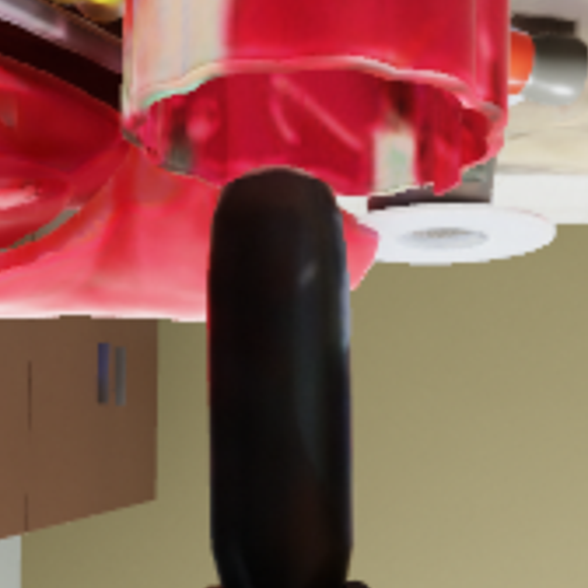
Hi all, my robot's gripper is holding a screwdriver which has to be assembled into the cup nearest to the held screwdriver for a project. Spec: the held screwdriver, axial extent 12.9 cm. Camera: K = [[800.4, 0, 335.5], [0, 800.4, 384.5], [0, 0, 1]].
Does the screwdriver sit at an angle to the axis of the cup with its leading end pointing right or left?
left

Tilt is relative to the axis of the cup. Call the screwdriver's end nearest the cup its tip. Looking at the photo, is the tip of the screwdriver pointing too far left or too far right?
It's pointing too far left.

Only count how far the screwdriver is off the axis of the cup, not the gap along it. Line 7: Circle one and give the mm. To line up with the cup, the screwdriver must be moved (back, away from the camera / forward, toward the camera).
Forward, toward the camera, 10.9 mm

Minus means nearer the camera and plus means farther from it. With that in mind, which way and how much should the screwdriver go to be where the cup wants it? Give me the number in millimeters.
-10.9 mm
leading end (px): (276, 176)
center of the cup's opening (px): (317, 145)
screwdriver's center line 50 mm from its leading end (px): (284, 519)
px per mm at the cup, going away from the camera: 2.7
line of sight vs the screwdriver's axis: 71°
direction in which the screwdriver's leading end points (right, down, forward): [-0.03, -1.00, 0.07]
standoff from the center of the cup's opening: 0.8 mm
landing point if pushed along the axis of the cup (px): (276, 170)
